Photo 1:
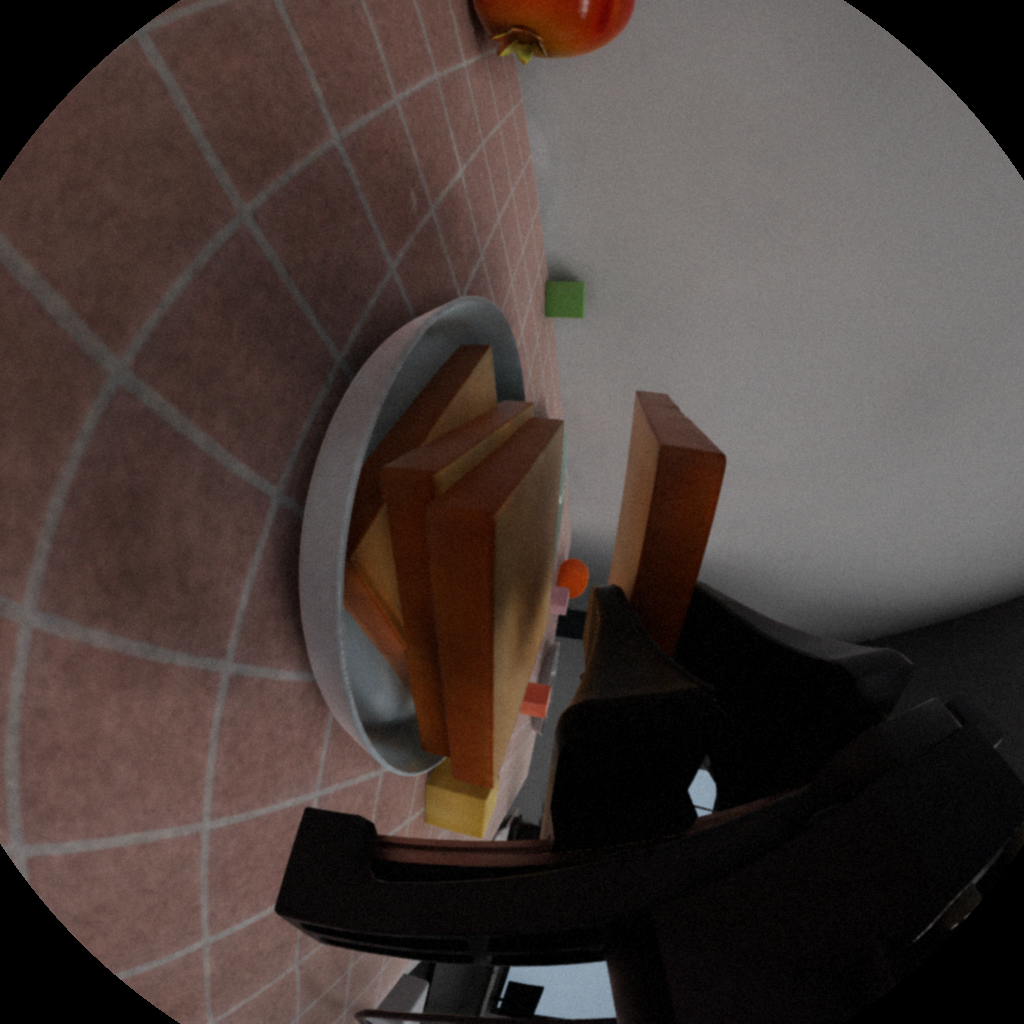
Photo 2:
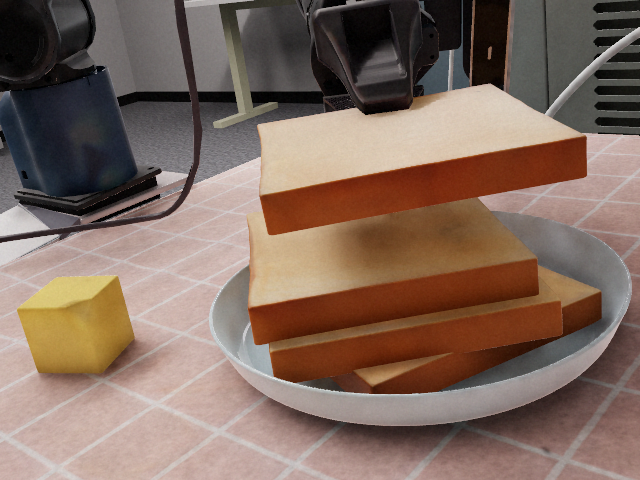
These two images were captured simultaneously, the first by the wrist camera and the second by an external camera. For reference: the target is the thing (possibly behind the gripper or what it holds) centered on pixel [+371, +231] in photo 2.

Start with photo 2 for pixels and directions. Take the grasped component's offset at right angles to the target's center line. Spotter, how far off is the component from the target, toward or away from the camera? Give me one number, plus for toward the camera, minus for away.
+8.4 mm
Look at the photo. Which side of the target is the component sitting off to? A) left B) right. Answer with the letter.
B
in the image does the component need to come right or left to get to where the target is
left
